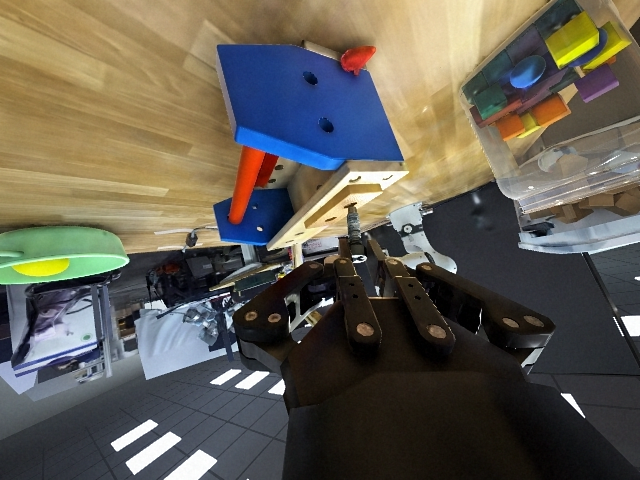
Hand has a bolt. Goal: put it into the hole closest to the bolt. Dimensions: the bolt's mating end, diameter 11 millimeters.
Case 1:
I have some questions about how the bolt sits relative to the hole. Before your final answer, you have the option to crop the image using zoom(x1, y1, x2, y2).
zoom(310, 180, 410, 280)
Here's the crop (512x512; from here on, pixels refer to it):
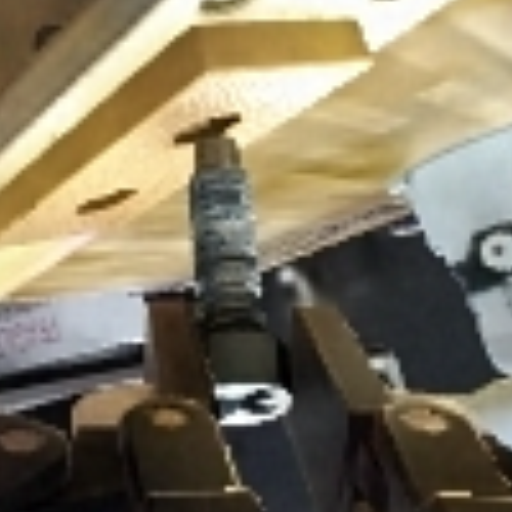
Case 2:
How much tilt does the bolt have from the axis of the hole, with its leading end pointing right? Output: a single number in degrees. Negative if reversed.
11.5
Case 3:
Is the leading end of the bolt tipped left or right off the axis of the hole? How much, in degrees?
11.5° right
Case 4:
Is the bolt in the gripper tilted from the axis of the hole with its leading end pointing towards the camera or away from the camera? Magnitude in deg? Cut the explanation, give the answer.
20.2° away
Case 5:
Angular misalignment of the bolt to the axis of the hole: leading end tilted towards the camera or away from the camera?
Away
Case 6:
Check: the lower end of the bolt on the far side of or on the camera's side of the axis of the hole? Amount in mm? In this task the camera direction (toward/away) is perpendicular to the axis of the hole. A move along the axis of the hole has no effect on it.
Can't tell exactly from this view: somewhere between 6.0 mm to the camera's side and 9.0 mm to the far side. I'd look again from closer, or from another side.
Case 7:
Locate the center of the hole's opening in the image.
x=207, y=130
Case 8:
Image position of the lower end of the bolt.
x=215, y=145
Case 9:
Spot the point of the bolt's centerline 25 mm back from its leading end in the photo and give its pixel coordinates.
x=226, y=265
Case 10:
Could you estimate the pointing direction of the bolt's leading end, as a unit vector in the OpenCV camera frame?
[-0.01, -0.91, 0.42]
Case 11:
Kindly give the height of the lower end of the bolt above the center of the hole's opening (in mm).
3.1
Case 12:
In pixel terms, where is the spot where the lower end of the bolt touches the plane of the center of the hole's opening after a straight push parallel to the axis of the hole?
x=210, y=130
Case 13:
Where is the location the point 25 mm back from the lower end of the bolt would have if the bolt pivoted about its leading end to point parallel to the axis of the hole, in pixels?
x=259, y=272
